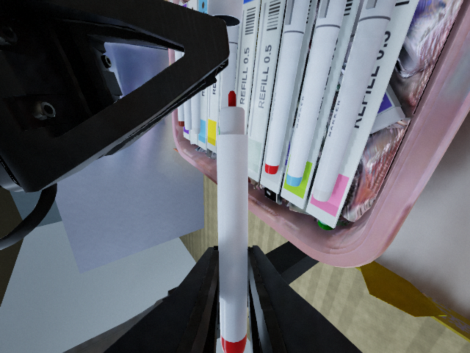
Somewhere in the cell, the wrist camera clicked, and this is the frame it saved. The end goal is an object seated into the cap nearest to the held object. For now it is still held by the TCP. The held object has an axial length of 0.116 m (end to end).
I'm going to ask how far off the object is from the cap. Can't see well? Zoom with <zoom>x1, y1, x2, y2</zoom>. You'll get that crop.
<zoom>100, 0, 330, 230</zoom>
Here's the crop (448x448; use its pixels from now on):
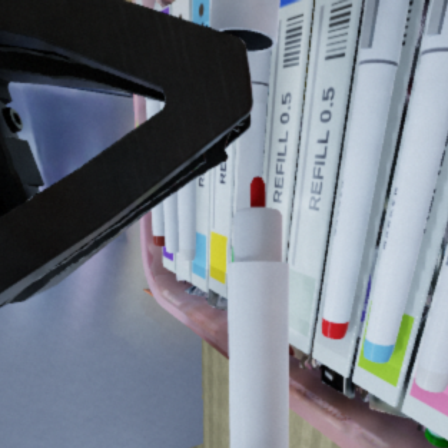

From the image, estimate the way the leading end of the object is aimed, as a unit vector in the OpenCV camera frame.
[0.00, -0.99, -0.12]

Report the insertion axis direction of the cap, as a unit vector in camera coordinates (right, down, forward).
[0.06, -0.93, -0.37]

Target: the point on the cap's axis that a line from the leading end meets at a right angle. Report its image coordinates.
[238, 175]

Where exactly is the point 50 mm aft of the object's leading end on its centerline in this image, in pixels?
[259, 409]

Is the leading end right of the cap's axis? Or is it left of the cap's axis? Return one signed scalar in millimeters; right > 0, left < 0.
4.0

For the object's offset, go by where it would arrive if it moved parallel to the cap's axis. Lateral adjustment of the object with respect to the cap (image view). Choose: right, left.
Left

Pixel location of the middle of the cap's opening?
[243, 40]

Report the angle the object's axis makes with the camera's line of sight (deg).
73 degrees

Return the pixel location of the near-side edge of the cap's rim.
[243, 29]

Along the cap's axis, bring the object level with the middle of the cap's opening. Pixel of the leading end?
[264, 35]

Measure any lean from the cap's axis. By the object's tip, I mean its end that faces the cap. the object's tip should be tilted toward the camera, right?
yes

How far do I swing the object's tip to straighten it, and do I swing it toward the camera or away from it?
15°, toward the camera

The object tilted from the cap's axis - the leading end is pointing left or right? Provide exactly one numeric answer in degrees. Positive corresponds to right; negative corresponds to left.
-3

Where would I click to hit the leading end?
[257, 176]

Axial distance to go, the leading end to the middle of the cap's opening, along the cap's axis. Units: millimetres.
24.1 mm

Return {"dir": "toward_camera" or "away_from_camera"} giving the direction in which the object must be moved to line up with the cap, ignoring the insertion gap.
{"dir": "away_from_camera"}

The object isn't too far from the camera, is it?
No, it isn't.
